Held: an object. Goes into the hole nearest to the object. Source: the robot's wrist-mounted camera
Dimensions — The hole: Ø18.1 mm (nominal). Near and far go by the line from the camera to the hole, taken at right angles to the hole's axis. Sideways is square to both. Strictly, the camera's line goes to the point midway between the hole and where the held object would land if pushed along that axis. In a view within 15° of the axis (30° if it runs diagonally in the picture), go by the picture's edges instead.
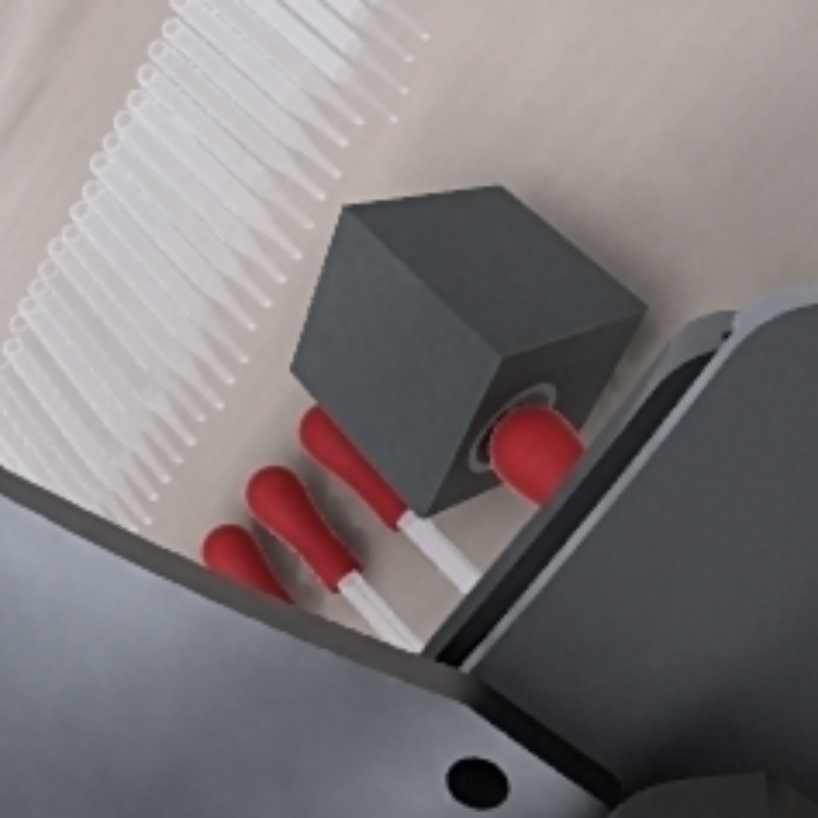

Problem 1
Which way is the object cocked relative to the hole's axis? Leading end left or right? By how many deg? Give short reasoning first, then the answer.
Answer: Leading end at x=506, y=421
10 mm back along its center line: x=541, y=457
If it were straight, that would be at x=543, y=458
The difference has a component of 1.0 px left
At about 5.73 px/mm, that's 1.0 / 5.73 = 0.2 mm
Its rear end leans asin(0.2 / 10) = 1° that way, so its leading end points right
Answer: 1° right

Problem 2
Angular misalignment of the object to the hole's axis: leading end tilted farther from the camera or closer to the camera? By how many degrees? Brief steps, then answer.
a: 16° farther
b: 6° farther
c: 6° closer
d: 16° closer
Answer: Leading end at x=506, y=421
10 mm back along its center line: x=541, y=457
If it were straight, that would be at x=543, y=458
The difference has a component of 1.9 px closer to the camera
At about 1.85 px/mm, that's 1.9 / 1.85 = 1.0 mm
Its rear end leans asin(1.0 / 10) = 6° that way, so its leading end points farther from the camera
Answer: b

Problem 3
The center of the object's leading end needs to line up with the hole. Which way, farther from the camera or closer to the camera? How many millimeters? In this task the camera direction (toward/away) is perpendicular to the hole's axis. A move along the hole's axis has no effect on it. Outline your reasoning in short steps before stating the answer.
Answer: Leading end at x=506, y=421, hole at x=513, y=428
Gap along the axis ≈ 0.9 mm
Pushed straight in, it lands at x=502, y=418
Its miss has a component of 14.8 px closer to the camera
Scale that way ≈ 2.03 px/mm
Offset = 14.8 / 2.03 = 7.3 mm
Answer: 7.3 mm farther

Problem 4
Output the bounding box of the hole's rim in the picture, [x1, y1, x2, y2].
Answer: [475, 391, 549, 464]

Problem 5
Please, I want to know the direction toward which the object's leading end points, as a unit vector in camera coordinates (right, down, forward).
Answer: [-0.60, -0.53, 0.60]

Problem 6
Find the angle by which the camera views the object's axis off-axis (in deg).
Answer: 62
